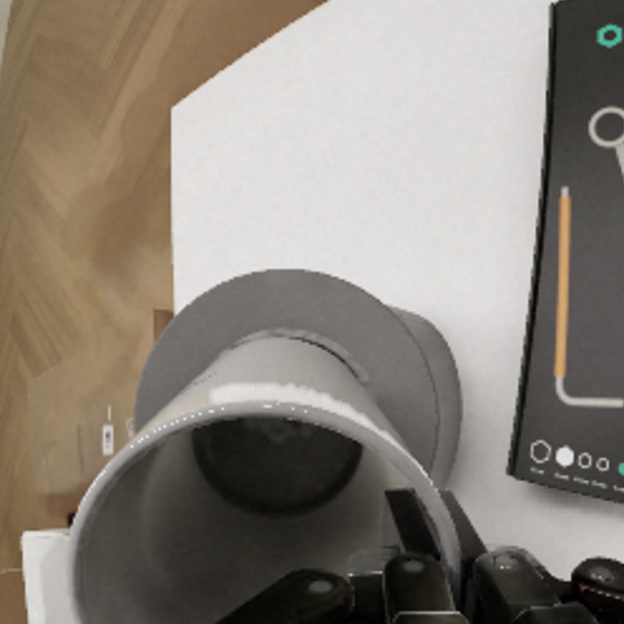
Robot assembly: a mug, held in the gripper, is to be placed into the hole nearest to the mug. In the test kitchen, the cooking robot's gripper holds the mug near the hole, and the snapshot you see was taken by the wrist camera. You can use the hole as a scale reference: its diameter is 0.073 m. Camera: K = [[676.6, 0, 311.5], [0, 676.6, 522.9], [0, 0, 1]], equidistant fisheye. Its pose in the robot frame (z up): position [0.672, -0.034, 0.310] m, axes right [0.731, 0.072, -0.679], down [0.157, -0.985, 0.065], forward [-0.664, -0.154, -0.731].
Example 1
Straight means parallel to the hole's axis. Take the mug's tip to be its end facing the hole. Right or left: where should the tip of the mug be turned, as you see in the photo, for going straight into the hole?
right
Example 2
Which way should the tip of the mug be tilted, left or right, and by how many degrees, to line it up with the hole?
Right, 2 degrees
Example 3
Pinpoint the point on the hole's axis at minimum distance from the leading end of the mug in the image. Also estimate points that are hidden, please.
[280, 428]
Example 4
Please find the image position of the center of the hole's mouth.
[284, 423]
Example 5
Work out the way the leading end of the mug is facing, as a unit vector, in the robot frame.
[-0.68, 0.26, -0.68]
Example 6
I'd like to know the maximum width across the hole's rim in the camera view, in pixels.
173 px
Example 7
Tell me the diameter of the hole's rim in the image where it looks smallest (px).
170 px
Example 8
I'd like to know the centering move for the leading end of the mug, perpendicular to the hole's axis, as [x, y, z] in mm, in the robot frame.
[0.5, 0.2, -0.4]
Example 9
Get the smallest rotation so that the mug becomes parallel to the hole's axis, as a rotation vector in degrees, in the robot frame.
[-9, -3, 8]
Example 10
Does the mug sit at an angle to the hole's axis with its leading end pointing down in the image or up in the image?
Up
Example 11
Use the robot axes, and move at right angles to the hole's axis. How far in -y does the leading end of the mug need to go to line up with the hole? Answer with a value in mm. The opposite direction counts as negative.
-0.2
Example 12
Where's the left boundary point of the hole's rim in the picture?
[198, 423]
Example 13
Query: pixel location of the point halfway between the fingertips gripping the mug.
[416, 525]
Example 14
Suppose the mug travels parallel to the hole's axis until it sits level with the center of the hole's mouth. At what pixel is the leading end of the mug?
[283, 423]
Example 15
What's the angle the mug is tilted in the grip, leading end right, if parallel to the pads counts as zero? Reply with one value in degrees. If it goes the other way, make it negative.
1
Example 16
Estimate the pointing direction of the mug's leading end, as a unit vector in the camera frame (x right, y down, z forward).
[-0.02, -0.41, 0.91]
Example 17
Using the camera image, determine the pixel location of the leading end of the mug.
[278, 428]
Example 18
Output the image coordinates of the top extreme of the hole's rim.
[284, 336]
